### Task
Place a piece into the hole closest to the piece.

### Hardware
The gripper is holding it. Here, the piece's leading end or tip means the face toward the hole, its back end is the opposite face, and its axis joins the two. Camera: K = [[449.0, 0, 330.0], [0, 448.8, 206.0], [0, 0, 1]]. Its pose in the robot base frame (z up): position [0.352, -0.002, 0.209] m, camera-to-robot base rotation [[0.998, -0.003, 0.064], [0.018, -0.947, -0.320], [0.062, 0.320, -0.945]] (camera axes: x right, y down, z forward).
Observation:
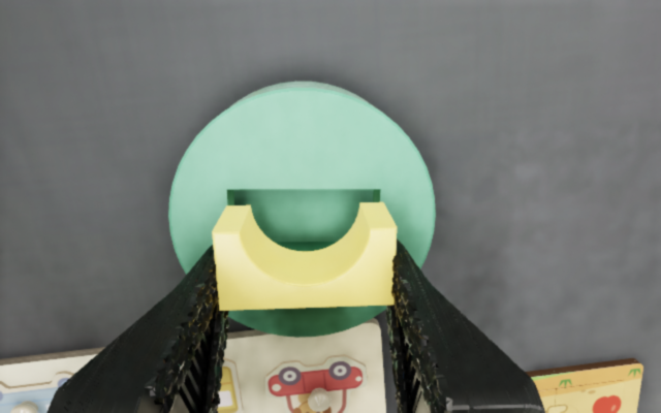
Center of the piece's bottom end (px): (306, 237)
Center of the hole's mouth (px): (304, 224)
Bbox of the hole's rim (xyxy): [226, 189, 380, 259]
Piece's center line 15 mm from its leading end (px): (306, 253)
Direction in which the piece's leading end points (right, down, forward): [-0.05, -0.30, 0.95]
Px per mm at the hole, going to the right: 2.5
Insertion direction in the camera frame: [-0.06, -0.32, 0.95]
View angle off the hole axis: 21°
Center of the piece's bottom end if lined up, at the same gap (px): (304, 233)
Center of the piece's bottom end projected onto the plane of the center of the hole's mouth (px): (306, 229)
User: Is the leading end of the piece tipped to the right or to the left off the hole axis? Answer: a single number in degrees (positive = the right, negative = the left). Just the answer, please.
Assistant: 1
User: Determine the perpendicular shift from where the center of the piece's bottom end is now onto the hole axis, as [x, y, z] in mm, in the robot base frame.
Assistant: [-0.7, 1.9, 0.0]
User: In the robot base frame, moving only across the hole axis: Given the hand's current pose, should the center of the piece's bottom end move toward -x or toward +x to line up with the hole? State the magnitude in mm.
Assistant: 0.7 mm -x
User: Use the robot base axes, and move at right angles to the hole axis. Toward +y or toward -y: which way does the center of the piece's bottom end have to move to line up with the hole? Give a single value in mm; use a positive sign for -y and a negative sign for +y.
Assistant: -1.9
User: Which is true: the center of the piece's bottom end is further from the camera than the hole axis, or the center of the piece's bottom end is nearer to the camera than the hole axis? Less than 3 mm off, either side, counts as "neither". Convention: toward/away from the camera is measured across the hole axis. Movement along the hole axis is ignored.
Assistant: neither
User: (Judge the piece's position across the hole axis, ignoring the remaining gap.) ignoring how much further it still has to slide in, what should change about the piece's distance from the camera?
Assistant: make it closer
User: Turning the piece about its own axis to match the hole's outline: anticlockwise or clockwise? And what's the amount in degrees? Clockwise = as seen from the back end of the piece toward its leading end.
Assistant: 1° clockwise
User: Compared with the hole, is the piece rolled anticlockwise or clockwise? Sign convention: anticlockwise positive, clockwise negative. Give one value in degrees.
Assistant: 1
